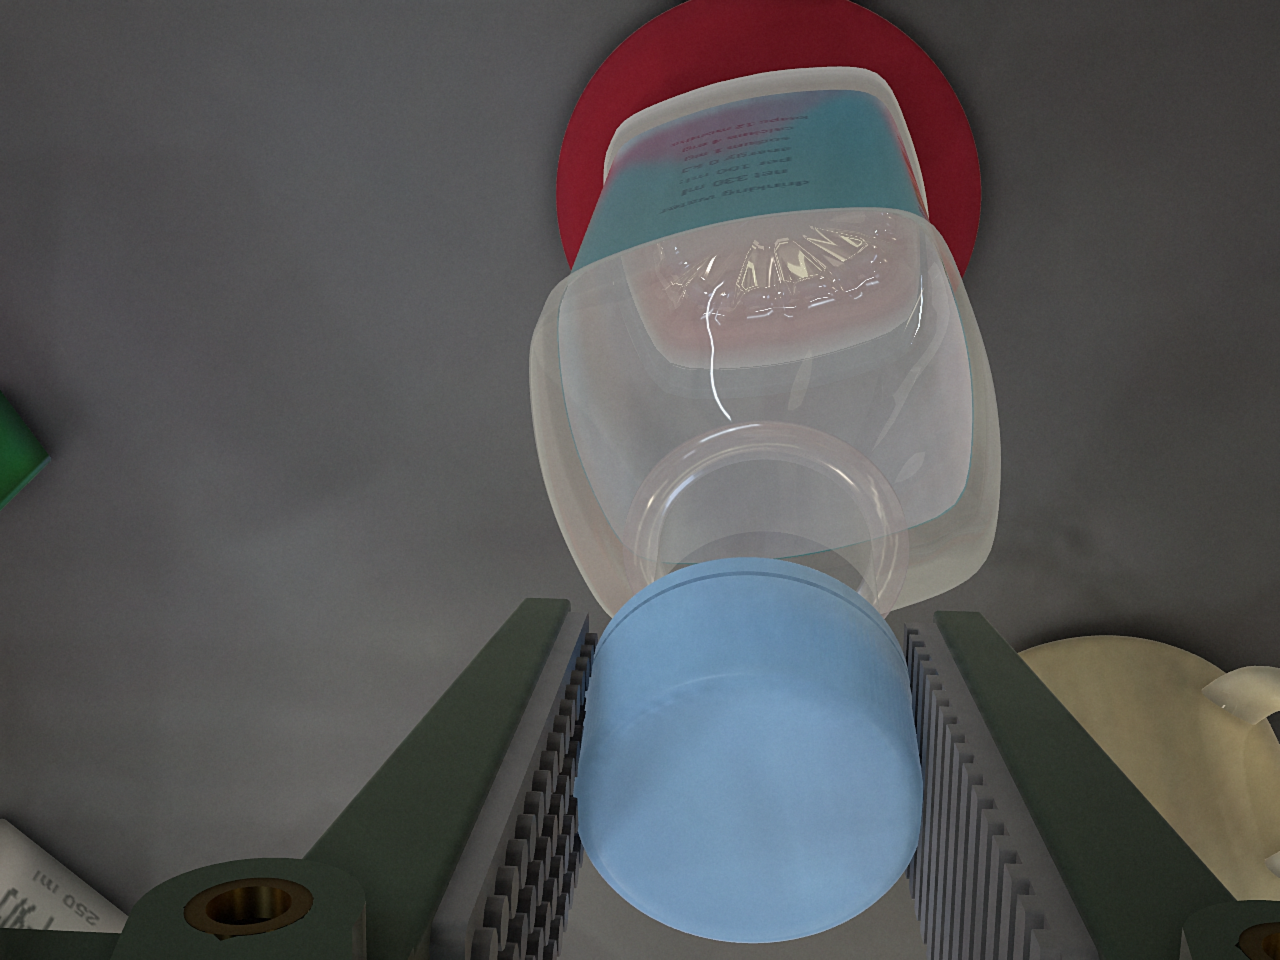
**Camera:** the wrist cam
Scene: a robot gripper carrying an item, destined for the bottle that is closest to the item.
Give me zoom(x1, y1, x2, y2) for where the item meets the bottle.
zoom(300, 220, 980, 900)
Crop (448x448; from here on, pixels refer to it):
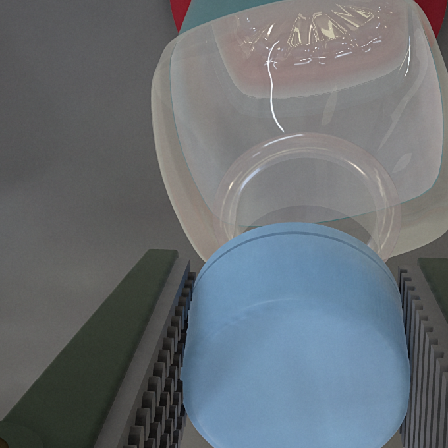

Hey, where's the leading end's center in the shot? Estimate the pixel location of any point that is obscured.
(295, 311)

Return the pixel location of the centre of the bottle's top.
(306, 220)

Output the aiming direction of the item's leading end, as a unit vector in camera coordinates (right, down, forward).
[0.07, -0.47, 0.88]

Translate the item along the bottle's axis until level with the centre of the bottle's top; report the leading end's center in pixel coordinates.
(297, 212)

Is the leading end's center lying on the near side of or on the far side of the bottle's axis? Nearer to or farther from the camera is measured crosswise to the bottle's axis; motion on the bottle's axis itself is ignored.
Near side
